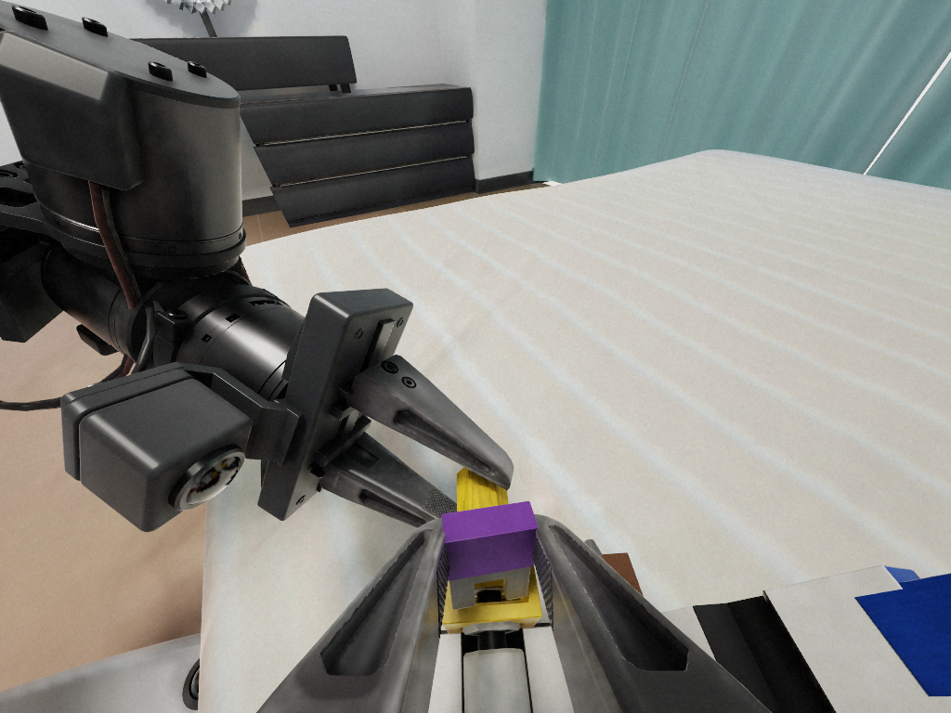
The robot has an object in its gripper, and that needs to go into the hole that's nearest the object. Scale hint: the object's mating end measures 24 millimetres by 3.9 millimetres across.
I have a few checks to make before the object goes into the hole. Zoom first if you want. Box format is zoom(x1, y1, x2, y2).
zoom(400, 510, 550, 660)
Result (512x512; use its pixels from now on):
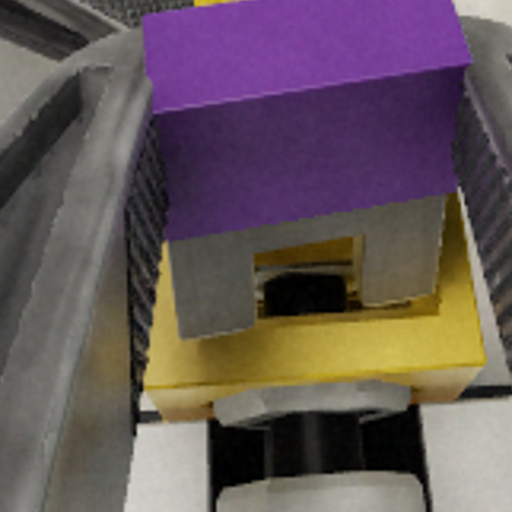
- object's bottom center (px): [305, 308]
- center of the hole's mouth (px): [308, 281]
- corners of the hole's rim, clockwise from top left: [180, 251], [429, 233], [441, 313], [180, 332]
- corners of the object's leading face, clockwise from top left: [185, 313], [417, 271], [424, 303], [188, 347]
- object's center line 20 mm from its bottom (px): [304, 196]
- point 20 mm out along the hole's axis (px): [310, 233]
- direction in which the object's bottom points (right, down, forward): [0.02, 0.87, 0.49]
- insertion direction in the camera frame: [0.02, 0.72, 0.69]
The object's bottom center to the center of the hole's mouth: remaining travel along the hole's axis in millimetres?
Can't tell exactly when looking along the axis: probably 0 to 7 mm. A side view would help.
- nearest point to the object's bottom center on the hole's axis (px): [308, 280]
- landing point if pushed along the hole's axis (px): [305, 310]
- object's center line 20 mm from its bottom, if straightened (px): [308, 263]
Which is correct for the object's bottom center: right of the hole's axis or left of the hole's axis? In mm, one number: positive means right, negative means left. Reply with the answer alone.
-0.3
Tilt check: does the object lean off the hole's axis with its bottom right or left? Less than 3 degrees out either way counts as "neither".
neither
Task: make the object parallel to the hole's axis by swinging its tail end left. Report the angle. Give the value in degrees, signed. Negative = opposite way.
0
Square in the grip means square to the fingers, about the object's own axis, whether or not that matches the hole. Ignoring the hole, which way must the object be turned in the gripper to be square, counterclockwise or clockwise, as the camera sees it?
It must be turned clockwise in the gripper.
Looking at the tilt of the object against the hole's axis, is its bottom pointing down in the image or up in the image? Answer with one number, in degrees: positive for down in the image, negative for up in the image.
14
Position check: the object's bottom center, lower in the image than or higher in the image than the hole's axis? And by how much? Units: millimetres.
lower, 2.2 mm
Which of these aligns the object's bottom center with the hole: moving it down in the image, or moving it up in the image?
up
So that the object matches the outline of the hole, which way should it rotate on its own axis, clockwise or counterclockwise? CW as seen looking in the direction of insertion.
clockwise
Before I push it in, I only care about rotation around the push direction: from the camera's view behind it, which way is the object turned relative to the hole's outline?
Counterclockwise
